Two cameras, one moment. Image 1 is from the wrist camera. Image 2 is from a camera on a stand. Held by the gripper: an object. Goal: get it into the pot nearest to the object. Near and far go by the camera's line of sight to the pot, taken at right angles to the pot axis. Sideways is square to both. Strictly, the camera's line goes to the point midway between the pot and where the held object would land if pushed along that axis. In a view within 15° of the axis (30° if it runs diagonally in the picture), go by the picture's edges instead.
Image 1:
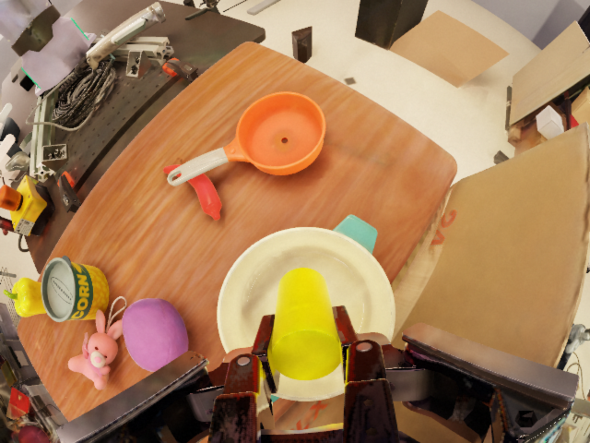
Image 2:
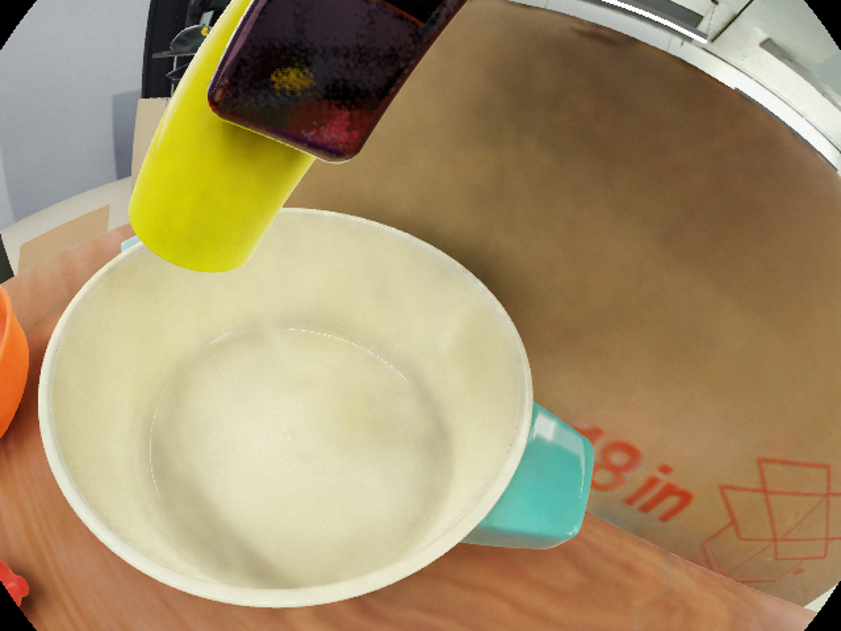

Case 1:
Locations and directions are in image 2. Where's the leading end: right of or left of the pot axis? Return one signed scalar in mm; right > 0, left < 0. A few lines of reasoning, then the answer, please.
Leading end at x=193, y=223, pot at x=278, y=308
Gap along the axis ≈ 21.3 mm
Pushed straight in, it lands at x=205, y=305
Its miss has a component of 72.8 px left
Scale that way ≈ 4.06 px/mm
Offset = 72.8 / 4.06 = 17.9 mm
Final answer: -17.9
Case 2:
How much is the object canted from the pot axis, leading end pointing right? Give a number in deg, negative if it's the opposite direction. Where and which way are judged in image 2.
-27
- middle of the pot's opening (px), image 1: x=306, y=316
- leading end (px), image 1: x=302, y=289
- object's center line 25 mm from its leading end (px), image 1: x=303, y=313
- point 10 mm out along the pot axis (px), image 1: x=306, y=318
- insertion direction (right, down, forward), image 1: [0.04, 0.26, 0.96]
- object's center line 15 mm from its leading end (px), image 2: x=223, y=161
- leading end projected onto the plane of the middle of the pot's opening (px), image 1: x=302, y=290
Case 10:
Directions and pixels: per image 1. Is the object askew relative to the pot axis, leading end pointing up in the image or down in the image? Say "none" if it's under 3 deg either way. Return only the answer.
up
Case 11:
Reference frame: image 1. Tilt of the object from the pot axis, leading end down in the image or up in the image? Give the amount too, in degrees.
29 deg up
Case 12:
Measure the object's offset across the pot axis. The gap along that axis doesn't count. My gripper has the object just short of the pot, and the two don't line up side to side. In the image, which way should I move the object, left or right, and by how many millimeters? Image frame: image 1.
Right, 2.4 mm
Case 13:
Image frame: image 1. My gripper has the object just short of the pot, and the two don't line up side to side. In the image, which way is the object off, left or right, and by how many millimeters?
Left, 2.4 mm
